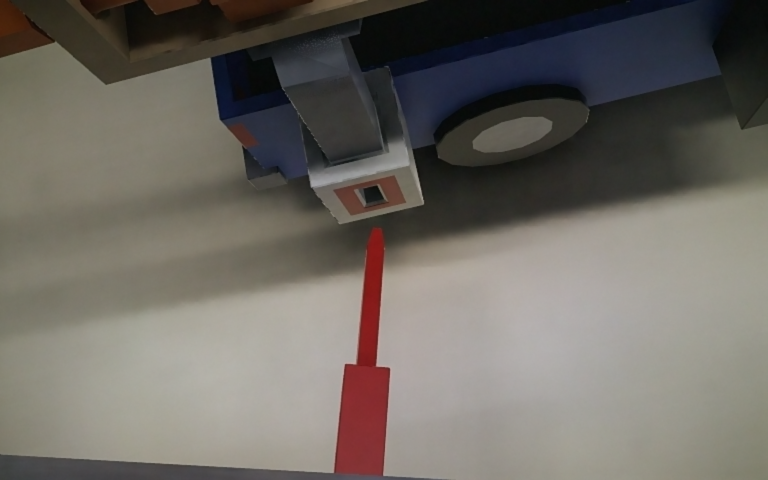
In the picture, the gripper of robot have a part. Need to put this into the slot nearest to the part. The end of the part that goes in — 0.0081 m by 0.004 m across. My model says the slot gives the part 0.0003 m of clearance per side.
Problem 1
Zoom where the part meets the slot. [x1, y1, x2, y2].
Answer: [270, 140, 480, 350]
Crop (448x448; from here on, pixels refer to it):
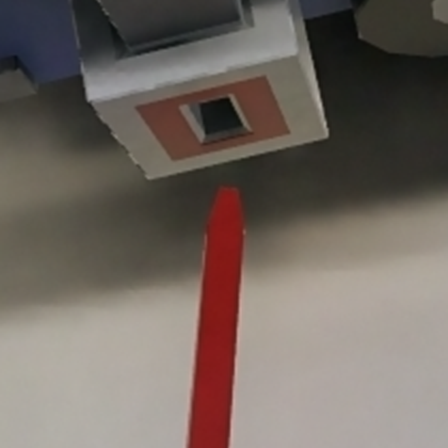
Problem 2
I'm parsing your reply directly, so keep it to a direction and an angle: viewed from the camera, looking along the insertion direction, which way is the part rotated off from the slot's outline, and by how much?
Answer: clockwise 13.7°
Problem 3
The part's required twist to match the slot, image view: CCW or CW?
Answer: CCW
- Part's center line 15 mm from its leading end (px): (216, 324)
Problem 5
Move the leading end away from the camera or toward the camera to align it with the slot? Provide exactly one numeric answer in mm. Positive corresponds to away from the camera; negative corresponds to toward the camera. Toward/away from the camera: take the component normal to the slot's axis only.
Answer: -4
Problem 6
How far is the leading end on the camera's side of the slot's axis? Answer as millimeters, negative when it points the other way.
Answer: -4
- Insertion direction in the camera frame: [-0.19, -0.95, 0.26]
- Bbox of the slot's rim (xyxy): [183, 96, 246, 141]
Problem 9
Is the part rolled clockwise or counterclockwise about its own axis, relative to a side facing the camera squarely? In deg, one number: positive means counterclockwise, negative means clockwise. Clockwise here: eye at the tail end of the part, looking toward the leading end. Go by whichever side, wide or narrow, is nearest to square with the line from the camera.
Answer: -2.0
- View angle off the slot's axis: 71.8°
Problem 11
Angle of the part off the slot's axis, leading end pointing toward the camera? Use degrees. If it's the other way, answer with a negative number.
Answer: -14.5
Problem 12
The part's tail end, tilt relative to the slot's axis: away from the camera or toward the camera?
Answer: Toward
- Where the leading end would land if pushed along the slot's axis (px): (213, 130)
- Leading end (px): (227, 199)
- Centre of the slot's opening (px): (215, 119)
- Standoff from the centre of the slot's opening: 8 mm
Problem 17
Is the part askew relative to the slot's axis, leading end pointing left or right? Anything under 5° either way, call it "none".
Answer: Right
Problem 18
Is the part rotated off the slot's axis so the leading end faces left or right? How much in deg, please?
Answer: 13.9° right
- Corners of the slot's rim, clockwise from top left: (183, 106), (229, 96), (246, 131), (203, 141)
